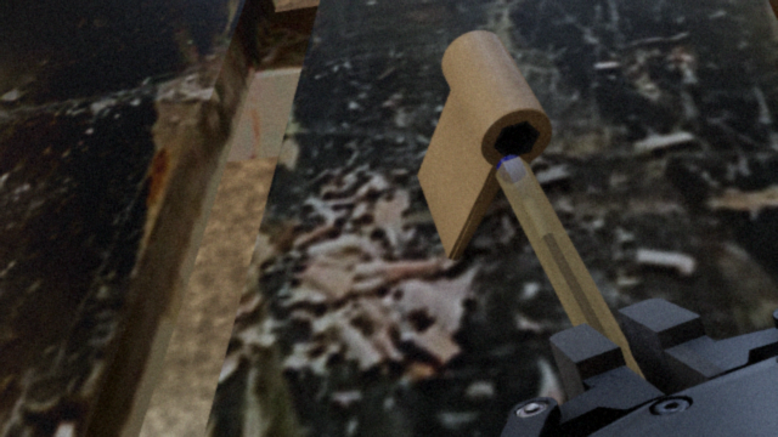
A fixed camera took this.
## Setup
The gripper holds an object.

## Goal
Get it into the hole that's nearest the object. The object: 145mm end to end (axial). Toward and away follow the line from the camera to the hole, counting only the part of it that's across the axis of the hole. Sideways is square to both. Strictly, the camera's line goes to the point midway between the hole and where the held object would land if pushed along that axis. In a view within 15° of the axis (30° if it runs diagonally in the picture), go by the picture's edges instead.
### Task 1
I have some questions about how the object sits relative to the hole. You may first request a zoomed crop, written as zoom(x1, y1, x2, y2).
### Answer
zoom(400, 80, 590, 270)
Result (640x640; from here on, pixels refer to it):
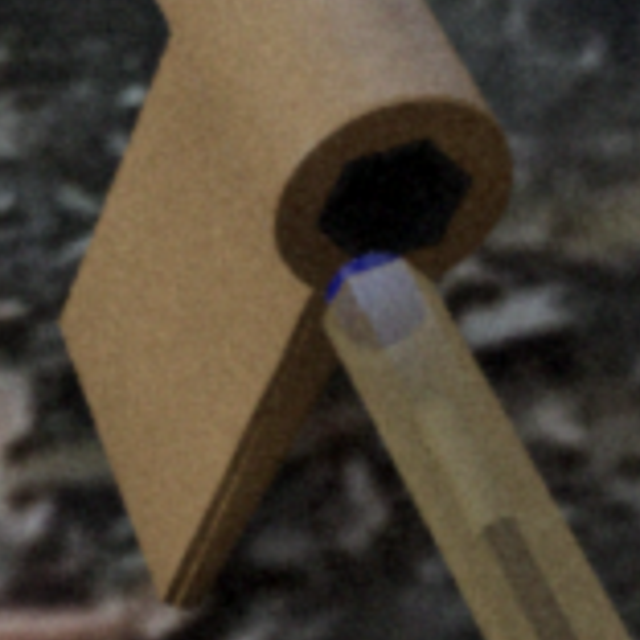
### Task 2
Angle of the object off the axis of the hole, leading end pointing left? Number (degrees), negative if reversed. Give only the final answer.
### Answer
+1
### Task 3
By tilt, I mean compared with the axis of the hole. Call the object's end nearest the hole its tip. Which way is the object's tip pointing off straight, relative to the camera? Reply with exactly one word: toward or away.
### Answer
toward
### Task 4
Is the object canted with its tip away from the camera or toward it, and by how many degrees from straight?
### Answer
Tip toward the camera, 8°
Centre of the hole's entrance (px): (394, 202)
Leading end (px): (364, 279)
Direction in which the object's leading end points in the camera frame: [-0.28, -0.75, 0.60]
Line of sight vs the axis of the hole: 44 deg
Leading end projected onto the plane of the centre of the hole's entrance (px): (333, 216)
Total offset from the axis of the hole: 4.3 mm
